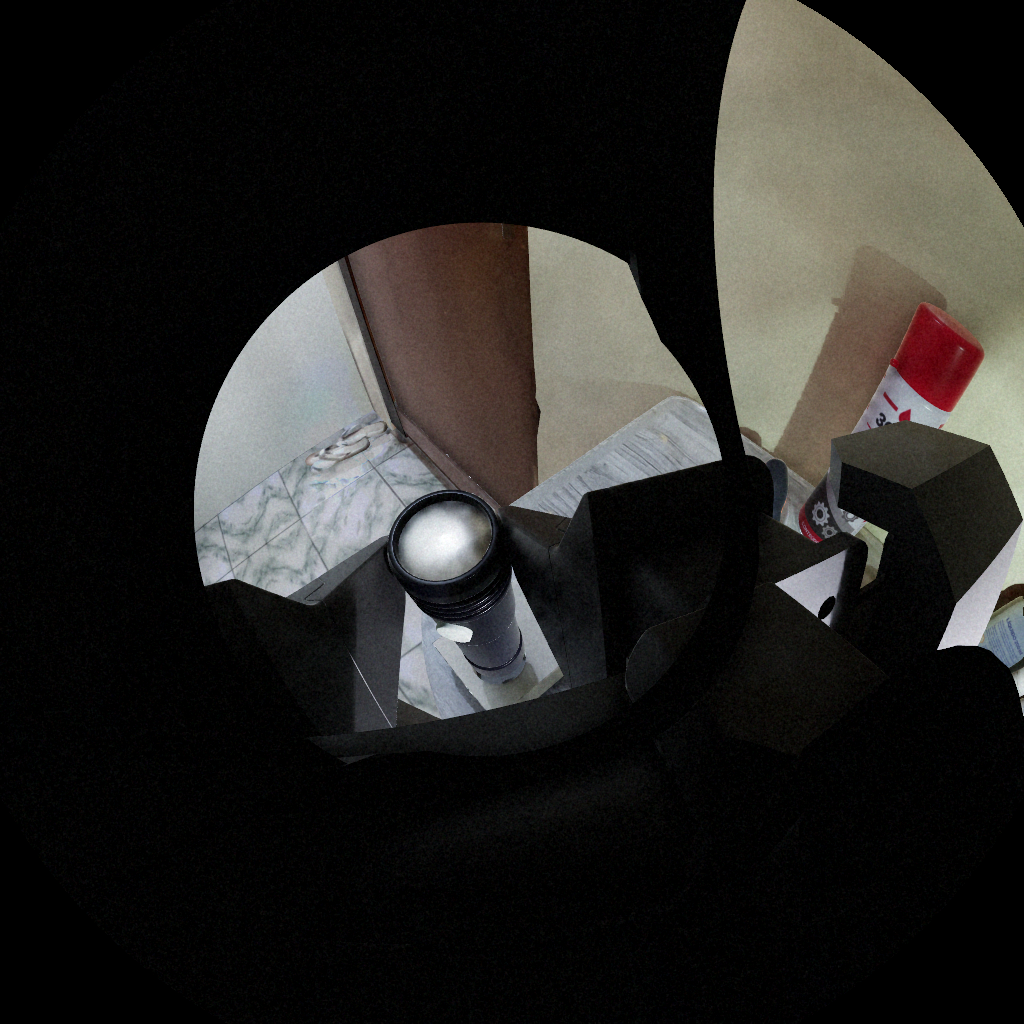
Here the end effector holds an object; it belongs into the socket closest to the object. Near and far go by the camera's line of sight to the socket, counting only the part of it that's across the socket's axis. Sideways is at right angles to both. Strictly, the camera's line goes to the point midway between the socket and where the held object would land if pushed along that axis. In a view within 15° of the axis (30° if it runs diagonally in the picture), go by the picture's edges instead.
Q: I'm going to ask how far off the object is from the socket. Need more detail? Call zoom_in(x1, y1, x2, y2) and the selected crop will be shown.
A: zoom_in(390, 560, 610, 780)
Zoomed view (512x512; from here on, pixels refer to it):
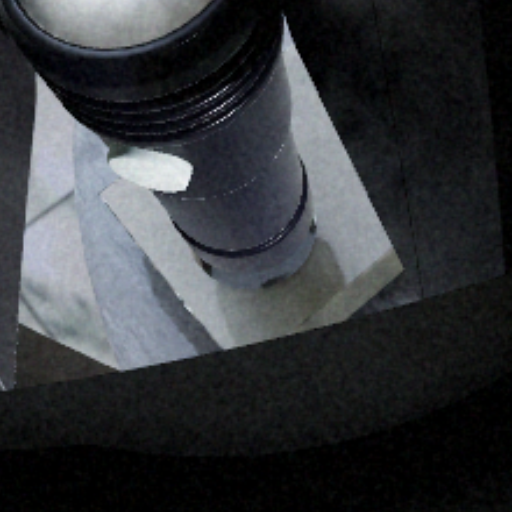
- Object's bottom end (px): [246, 209]
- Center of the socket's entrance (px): [250, 226]
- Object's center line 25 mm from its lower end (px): [228, 172]
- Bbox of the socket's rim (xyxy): [185, 165, 316, 289]
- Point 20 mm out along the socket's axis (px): [239, 201]
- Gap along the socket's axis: 20.6 mm
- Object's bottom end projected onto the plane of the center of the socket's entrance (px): [256, 234]
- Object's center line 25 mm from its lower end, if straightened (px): [230, 172]
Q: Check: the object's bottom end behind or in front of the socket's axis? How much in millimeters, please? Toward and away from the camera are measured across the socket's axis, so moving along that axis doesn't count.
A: 2.4 mm in front
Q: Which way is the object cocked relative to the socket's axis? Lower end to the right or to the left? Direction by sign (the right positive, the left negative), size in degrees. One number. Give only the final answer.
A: 0.8
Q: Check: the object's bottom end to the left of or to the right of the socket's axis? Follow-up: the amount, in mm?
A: 0.6 mm right
